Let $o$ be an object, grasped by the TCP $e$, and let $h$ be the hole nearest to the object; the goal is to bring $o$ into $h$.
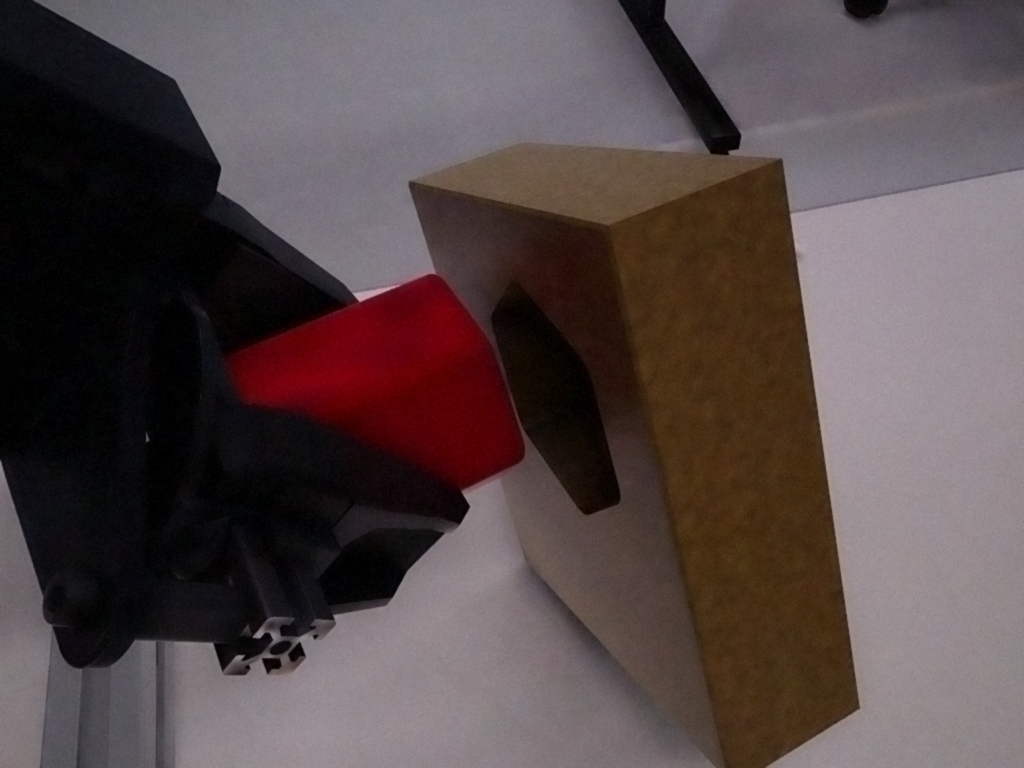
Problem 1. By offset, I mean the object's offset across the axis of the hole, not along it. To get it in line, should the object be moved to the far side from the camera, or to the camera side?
To the camera side, 15 mm.
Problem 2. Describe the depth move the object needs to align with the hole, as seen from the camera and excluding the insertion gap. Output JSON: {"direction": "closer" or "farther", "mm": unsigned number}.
{"direction": "closer", "mm": 15}
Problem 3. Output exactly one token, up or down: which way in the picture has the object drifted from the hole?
up
